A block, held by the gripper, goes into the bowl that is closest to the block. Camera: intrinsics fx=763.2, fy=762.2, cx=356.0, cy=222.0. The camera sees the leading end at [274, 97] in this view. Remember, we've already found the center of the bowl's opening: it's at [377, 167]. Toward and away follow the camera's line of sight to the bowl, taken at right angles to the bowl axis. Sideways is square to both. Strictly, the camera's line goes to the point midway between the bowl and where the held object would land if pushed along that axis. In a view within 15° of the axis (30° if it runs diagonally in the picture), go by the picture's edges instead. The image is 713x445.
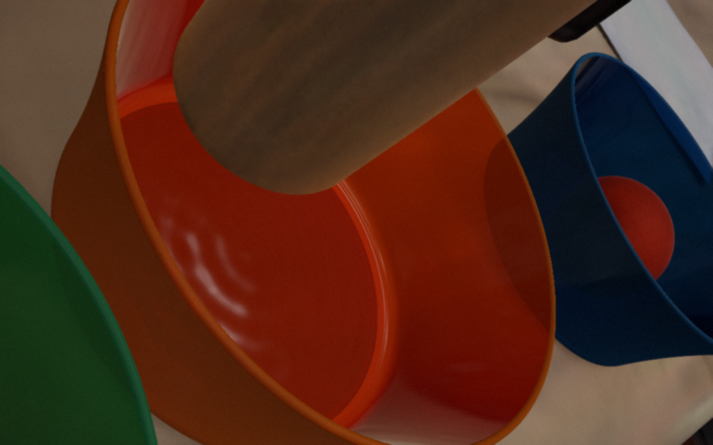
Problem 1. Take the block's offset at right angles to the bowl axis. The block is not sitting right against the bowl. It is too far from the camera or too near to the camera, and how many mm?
Too near to the camera, by 22.2 mm.
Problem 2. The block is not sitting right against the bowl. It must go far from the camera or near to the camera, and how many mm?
Far from the camera, by 22.2 mm.
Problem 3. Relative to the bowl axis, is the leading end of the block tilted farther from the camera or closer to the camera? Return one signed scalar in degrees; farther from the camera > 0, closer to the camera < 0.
12
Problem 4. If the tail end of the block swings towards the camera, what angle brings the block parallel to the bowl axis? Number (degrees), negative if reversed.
-12
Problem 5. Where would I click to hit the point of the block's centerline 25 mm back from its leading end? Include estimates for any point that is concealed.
[348, 20]
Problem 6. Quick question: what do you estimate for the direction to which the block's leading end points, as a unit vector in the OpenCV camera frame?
[-0.54, 0.35, 0.77]
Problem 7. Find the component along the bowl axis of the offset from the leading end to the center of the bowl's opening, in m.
0.0069 m
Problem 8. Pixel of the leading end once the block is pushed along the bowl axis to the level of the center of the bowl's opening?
[251, 117]
